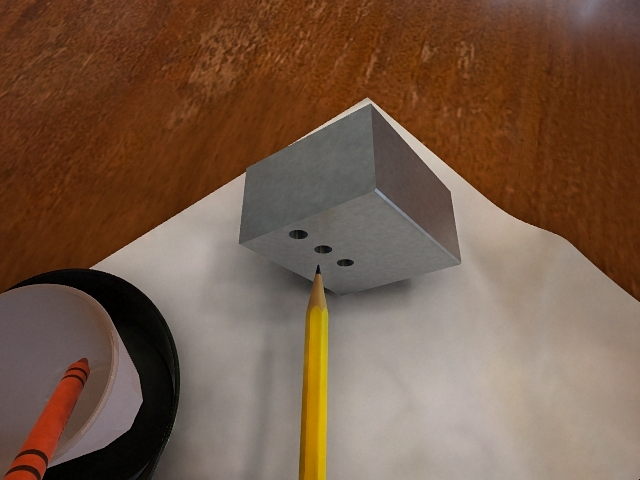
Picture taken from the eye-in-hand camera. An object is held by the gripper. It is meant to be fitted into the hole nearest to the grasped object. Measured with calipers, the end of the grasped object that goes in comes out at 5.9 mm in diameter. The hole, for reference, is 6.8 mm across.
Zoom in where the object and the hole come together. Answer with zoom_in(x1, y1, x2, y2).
zoom_in(250, 210, 370, 330)
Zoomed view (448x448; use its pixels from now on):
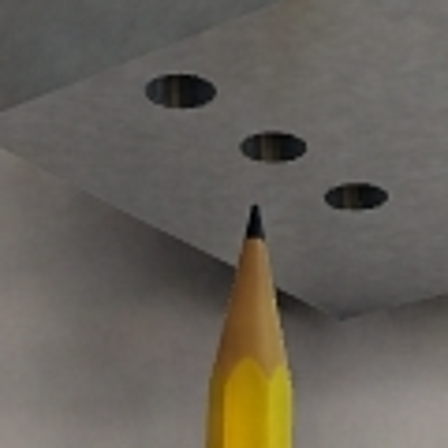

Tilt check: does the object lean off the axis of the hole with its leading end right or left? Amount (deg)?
Right, 1°

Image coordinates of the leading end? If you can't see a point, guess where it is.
(255, 203)

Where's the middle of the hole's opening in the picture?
(273, 147)

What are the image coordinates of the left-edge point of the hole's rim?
(239, 147)

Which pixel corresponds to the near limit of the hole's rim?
(273, 132)

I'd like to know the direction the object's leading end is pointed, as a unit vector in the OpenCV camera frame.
[0.03, -0.85, 0.53]

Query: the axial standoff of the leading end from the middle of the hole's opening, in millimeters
6.3 mm

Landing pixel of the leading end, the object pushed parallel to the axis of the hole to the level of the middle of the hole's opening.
(256, 146)

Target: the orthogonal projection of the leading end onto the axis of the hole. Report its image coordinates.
(273, 204)
